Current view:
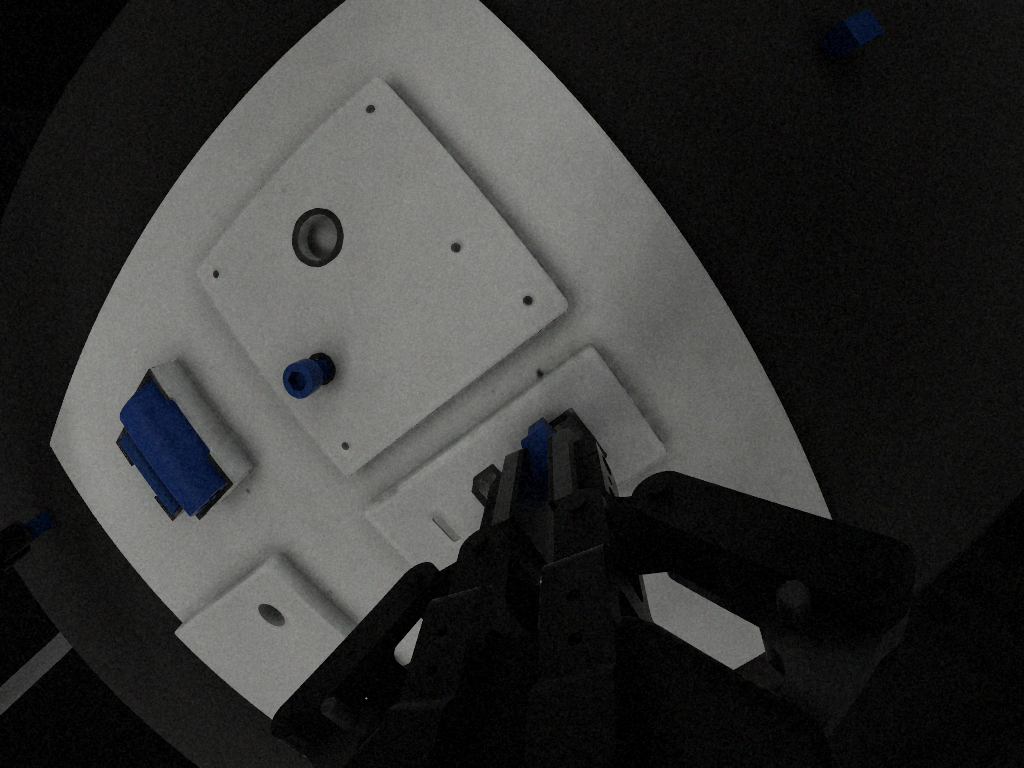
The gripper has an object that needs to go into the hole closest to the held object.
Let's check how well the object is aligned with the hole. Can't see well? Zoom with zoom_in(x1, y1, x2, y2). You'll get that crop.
zoom_in(440, 340, 630, 530)
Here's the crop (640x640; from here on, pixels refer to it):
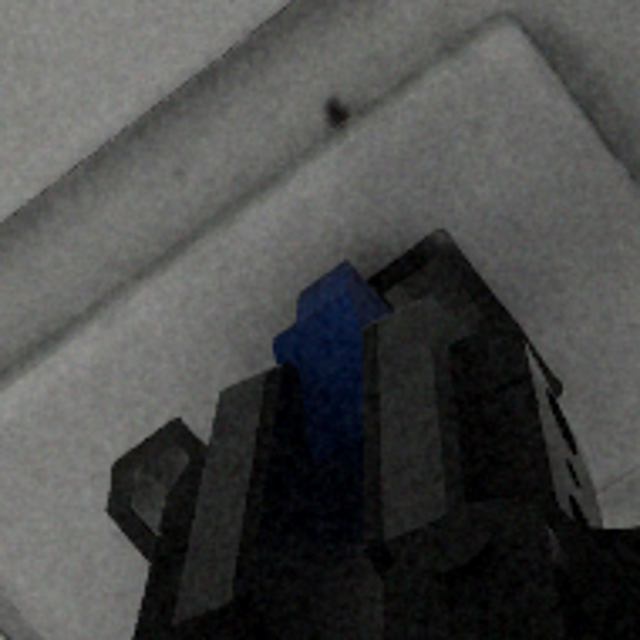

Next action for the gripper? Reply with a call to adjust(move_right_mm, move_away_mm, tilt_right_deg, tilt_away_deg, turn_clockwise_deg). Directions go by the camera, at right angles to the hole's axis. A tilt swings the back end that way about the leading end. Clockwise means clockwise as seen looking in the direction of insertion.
adjust(9.0, 2.9, 1, -6, 1)

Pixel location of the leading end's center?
x=376, y=338

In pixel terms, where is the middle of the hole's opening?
x=462, y=342

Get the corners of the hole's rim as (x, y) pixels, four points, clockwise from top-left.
x=381, y=294, x=438, y=254, x=541, y=388, x=485, y=425

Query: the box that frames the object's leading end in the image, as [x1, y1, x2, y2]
[297, 259, 453, 413]

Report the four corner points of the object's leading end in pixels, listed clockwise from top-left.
x=297, y=293, x=346, y=259, x=453, y=381, x=405, y=413

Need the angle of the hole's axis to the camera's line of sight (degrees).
23°

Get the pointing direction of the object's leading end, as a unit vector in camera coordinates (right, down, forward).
[0.07, -0.38, 0.92]

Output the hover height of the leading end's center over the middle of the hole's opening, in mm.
3.0 mm

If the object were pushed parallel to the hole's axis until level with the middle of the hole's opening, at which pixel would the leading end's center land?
x=376, y=327
